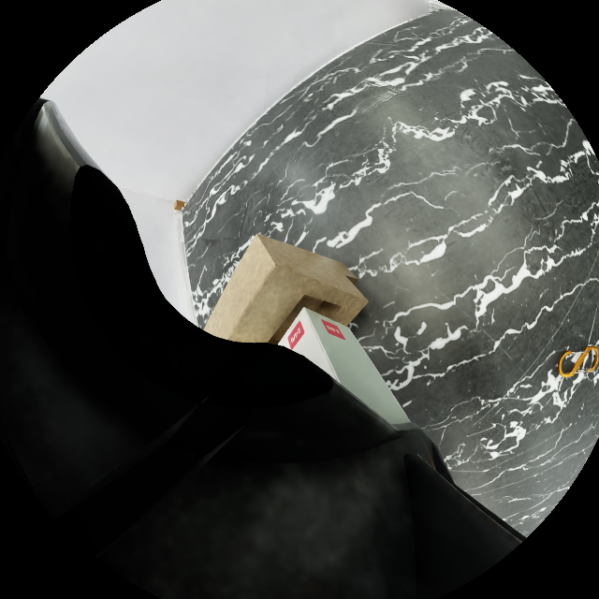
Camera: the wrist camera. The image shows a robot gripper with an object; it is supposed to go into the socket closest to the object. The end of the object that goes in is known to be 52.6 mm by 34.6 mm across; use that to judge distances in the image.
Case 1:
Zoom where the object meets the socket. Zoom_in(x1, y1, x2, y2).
zoom_in(180, 240, 370, 430)
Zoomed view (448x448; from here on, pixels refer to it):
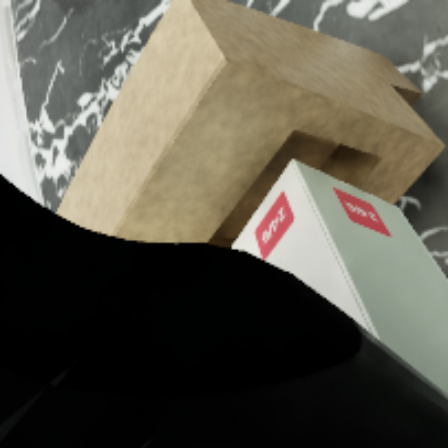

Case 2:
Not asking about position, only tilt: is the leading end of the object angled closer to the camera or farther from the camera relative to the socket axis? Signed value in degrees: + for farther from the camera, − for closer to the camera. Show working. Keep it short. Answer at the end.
Leading end at (291, 261)
10 mm back along its center line: (300, 287)
If it were straight, that would be at (307, 291)
The difference has a component of 5.4 px closer to the camera
At about 1.73 px/mm, that's 5.4 / 1.73 = 3.1 mm
Its tail end leans asin(3.1 / 10) = 18° that way, so its leading end points farther from the camera
Answer: 18

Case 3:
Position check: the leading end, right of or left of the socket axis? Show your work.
Leading end at (291, 261), socket at (284, 215)
Gap along the axis ≈ 13.9 mm
Pushed straight in, it lands at (270, 222)
Its miss has a component of 15.4 px left
Scale that way ≈ 3.63 px/mm
Offset = 15.4 / 3.63 = 4.2 mm
Answer: left

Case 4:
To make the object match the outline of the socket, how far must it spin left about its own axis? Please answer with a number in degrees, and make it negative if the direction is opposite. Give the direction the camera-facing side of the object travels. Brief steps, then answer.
Across its leading end, its midline runs from (241, 326) to (349, 183)
Matched to the socket, that would run from (241, 326) to (349, 183)
So it's rolled about 0°
Answer: 0

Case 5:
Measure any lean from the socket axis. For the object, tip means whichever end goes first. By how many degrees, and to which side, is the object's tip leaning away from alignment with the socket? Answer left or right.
5 degrees, right

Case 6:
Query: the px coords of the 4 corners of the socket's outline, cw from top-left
(294, 128), (383, 157), (277, 277), (185, 271)

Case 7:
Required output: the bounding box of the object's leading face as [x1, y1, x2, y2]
[186, 156, 399, 339]

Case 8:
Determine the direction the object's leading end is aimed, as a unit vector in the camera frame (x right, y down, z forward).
[-0.22, -0.46, 0.86]

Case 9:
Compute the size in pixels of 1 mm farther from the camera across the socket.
2.0

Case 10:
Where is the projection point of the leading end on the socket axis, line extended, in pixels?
(305, 254)
